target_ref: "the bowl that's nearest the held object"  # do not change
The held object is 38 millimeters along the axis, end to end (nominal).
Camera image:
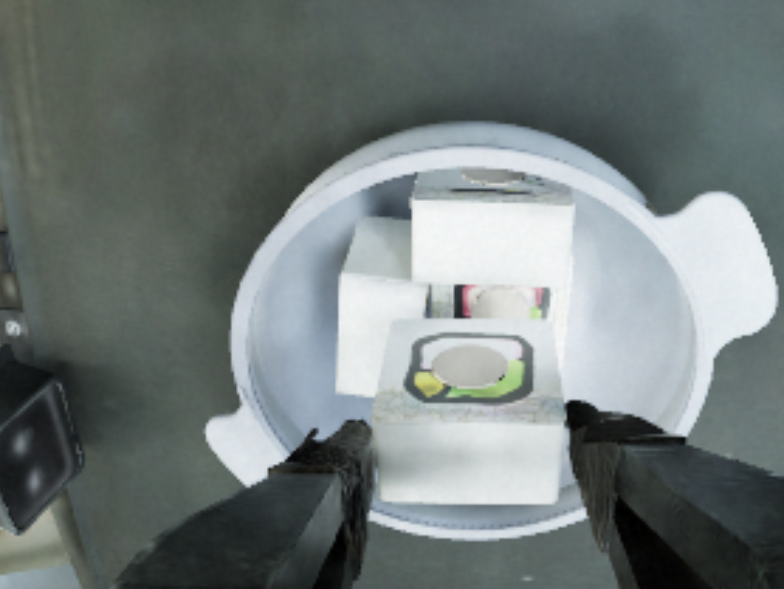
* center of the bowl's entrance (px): (472, 380)
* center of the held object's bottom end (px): (471, 357)
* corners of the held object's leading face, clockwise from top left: (391, 318), (552, 319), (547, 394), (396, 392)
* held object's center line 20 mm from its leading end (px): (470, 410)
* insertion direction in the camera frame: [0.04, -0.57, 0.82]
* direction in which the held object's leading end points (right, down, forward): [0.04, -0.56, 0.83]
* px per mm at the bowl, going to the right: 4.1
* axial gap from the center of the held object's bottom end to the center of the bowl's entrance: 1.6 mm
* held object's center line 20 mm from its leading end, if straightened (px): (470, 410)
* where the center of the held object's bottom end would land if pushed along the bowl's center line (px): (471, 353)
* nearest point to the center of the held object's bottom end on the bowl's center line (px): (472, 384)
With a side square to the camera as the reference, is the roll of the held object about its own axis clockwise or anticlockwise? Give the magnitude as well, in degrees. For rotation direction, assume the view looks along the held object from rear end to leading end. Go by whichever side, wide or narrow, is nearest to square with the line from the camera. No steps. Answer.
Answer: 2° anticlockwise
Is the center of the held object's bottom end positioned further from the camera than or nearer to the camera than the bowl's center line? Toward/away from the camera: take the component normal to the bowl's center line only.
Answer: nearer
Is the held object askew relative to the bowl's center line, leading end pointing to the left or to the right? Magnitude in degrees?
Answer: 0°
